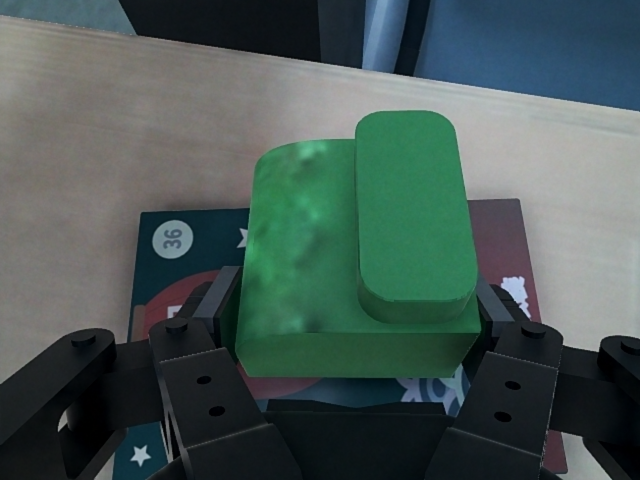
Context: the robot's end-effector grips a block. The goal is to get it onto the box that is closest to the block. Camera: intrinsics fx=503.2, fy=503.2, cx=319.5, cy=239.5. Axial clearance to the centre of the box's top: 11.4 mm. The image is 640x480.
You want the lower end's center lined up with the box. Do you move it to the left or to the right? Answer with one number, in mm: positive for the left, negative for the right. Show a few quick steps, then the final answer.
Lower end at [347, 285], box at [331, 329]
Gap along the axis ≈ 11.4 mm
Pushed straight on, it lands at [347, 293]
Its miss has a component of 16.5 px to the right
Scale that way ≈ 2.82 px/mm
Offset = 16.5 / 2.82 = 5.9 mm
Answer: 5.9
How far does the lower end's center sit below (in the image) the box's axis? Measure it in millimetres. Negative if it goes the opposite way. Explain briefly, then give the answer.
Lower end at [347, 285], box at [331, 329]
Gap along the axis ≈ 11.4 mm
Pushed straight on, it lands at [347, 293]
Its miss has a component of 35.2 px toward the top of the picture
Scale that way ≈ 2.79 px/mm
Offset = 35.2 / 2.79 = 12.6 mm
Answer: -12.6
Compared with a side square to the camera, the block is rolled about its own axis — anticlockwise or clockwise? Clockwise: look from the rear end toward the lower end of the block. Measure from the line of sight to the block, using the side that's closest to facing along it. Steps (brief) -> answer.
Across its lower end, its midline runs from [255, 285] to [441, 285]
Square to the camera, that would run from [256, 283] to [441, 288]
So it's rolled about 2° anticlockwise
Answer: Anticlockwise
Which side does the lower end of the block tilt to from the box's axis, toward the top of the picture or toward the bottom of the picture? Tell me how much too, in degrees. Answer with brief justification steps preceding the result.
Lower end at [347, 285]
50 mm back along its center line: [349, 198]
If it were straight, that would be at [349, 235]
The difference has a component of 38.0 px toward the top of the picture
At about 3.74 px/mm, that's 38.0 / 3.74 = 10.2 mm
Its rear end leans asin(10.2 / 50) = 12° that way, so its lower end points toward the bottom of the picture
Answer: Down, 12 deg
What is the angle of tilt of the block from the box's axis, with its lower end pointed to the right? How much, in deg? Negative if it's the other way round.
0
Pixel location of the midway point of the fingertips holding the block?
[348, 298]
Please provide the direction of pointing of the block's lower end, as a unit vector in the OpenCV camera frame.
[0.04, 0.52, 0.85]
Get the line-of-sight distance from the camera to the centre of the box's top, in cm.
17.9 cm
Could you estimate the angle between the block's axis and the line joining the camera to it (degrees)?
26 deg
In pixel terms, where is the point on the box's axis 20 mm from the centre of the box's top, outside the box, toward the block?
[330, 318]
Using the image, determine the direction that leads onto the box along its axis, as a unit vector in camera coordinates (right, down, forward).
[0.04, 0.33, 0.94]
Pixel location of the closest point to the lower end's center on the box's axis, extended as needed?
[330, 323]
